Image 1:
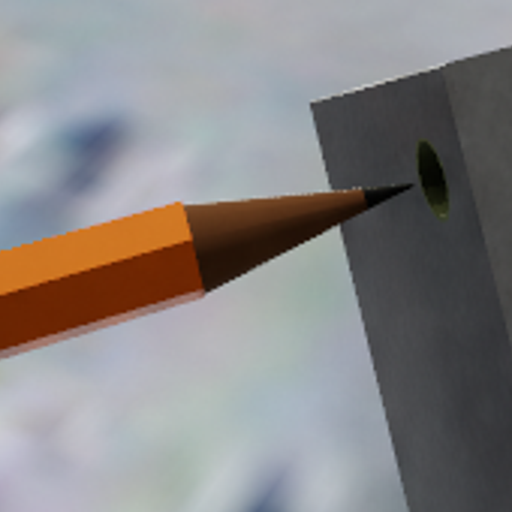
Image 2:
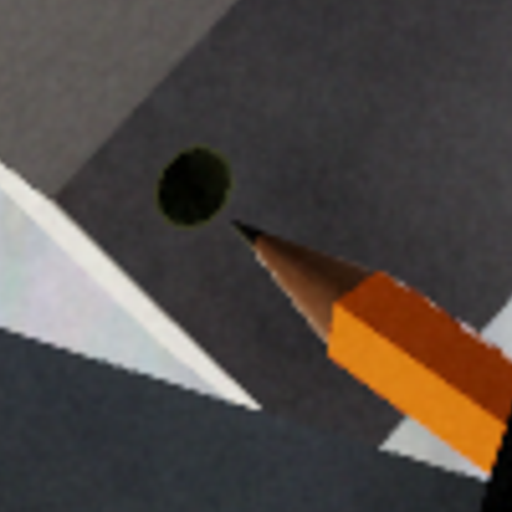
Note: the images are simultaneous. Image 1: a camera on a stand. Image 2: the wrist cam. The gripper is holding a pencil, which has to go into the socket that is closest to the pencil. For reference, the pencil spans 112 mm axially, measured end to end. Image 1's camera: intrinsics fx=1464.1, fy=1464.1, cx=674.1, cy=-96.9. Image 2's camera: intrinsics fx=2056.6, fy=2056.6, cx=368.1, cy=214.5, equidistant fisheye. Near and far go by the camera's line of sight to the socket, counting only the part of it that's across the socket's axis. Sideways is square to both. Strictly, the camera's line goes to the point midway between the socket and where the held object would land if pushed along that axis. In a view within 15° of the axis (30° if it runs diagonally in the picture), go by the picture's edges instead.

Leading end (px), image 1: [413, 184]
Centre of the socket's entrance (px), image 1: [432, 179]
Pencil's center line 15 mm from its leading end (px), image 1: [220, 241]
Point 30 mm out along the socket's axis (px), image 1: [11, 306]
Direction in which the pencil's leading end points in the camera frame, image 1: [0.90, -0.21, 0.38]
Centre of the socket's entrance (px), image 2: [194, 187]
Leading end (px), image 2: [233, 222]
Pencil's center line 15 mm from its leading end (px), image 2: [352, 308]
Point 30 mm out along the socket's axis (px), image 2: [423, 339]
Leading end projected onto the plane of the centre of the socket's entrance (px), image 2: [232, 221]
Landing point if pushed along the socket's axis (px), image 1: [415, 184]

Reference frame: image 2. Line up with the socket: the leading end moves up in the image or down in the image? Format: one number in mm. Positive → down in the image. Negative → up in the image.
-0.5

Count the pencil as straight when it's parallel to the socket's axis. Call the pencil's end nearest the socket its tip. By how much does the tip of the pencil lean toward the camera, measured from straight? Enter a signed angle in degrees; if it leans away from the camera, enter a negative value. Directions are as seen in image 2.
7°

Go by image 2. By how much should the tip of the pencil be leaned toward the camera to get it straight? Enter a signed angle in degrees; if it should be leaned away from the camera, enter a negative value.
-7°

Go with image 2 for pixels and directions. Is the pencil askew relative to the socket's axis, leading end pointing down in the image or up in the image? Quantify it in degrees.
1° up

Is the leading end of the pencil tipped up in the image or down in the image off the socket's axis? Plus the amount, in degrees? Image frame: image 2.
1° up

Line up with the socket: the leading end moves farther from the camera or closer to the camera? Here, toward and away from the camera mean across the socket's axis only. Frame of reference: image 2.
Closer

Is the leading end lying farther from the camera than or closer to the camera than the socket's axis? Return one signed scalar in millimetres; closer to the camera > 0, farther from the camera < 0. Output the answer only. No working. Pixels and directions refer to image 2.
-4.6
